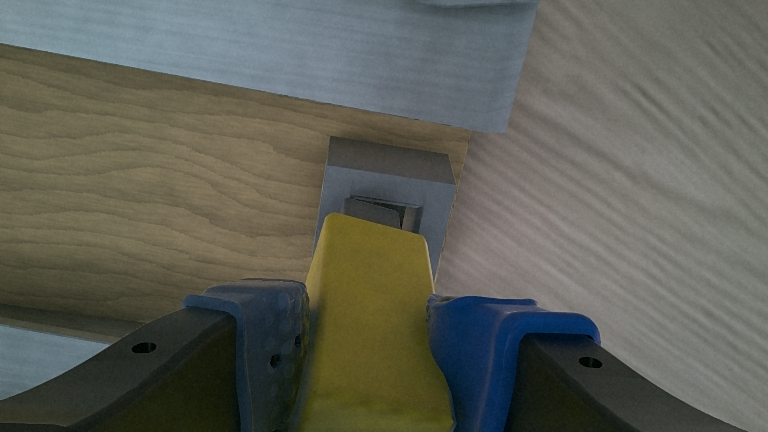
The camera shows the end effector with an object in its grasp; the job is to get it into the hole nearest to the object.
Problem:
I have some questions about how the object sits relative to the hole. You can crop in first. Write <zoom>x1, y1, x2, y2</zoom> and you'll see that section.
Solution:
<zoom>260, 90, 470, 300</zoom>
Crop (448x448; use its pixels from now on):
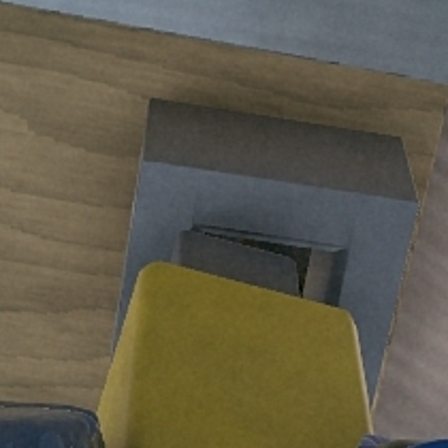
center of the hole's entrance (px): [258, 306]
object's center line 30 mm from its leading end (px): [222, 440]
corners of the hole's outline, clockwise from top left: [196, 228], [344, 250], [316, 379], [174, 359]
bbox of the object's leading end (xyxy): [155, 223, 288, 342]
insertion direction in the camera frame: [-0.02, -0.43, 0.90]
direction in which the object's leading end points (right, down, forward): [-0.03, -0.43, 0.90]
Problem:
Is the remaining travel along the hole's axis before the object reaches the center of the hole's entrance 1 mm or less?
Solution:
yes
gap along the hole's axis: 0.6 mm
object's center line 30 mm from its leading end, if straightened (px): [220, 439]
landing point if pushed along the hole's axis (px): [221, 281]
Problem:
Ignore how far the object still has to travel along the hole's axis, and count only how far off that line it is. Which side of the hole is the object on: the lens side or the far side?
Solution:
the lens side
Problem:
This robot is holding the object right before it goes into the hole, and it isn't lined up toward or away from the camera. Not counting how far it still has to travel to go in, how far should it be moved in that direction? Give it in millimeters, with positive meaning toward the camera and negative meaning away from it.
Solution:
-2.9 mm
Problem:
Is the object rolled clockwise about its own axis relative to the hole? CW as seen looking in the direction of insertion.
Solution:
yes
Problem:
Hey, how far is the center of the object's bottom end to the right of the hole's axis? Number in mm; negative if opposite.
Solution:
-3.7
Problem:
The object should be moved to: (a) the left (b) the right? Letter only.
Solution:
b
